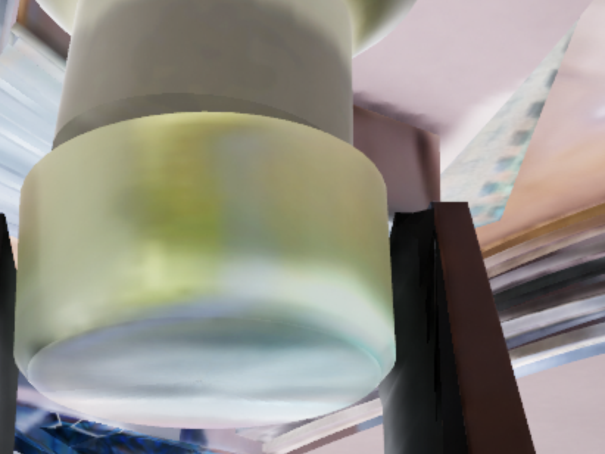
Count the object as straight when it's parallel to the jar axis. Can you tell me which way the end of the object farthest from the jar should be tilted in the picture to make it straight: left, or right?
Left

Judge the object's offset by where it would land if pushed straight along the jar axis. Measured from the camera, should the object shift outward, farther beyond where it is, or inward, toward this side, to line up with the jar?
Inward

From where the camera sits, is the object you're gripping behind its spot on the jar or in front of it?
Behind
